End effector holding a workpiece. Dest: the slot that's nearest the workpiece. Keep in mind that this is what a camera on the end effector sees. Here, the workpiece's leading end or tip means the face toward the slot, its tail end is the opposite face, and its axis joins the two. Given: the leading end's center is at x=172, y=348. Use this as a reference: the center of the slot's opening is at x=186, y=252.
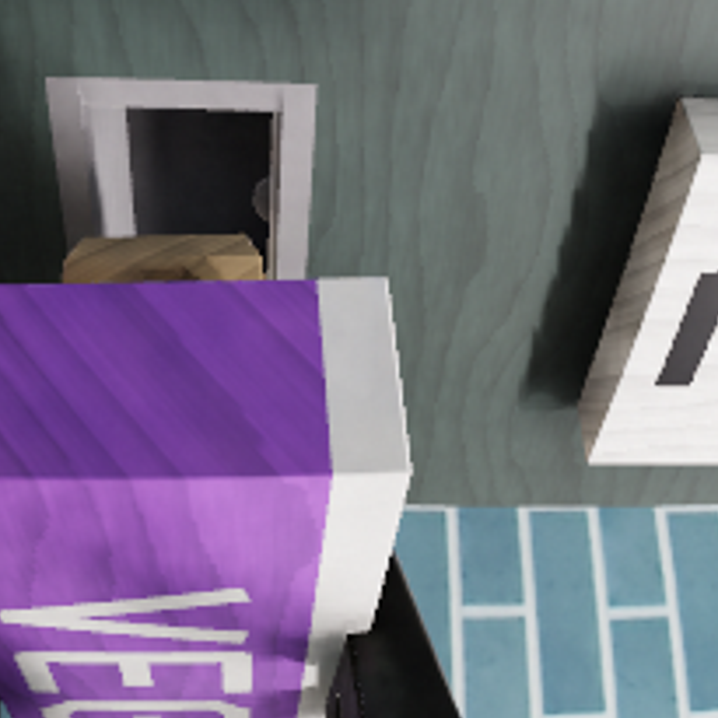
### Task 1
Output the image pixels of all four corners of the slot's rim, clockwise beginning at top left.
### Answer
x=85, y=107, x=278, y=113, x=268, y=370, x=112, y=363

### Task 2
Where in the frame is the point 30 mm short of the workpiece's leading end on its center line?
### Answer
x=170, y=614

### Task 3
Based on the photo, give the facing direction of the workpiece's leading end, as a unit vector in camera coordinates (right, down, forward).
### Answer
[-0.01, -0.75, 0.66]

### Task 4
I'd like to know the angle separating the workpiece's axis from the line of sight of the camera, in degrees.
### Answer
55.0°

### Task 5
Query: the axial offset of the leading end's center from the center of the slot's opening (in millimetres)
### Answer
16 mm

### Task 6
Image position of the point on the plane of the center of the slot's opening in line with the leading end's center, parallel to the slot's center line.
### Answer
x=185, y=241

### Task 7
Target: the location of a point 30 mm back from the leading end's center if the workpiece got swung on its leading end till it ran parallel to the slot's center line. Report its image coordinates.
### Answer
x=144, y=600

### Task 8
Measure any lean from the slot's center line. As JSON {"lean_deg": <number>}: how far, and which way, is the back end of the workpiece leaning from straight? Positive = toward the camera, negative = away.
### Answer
{"lean_deg": -4.8}

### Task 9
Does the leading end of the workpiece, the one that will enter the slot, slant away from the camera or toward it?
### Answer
toward

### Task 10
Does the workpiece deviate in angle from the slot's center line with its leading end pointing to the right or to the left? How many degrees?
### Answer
left, 4.8°

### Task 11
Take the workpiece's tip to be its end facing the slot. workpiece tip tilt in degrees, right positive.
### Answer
-4.8

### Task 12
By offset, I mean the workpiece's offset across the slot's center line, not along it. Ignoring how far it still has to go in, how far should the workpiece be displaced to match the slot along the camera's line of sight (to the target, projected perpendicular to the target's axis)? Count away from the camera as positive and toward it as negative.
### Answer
+2 mm

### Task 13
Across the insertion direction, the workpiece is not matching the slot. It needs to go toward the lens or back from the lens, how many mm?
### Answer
Back from the lens, 2 mm.

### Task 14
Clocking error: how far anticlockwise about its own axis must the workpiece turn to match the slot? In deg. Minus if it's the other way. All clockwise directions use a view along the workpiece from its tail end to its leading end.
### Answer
-0.4
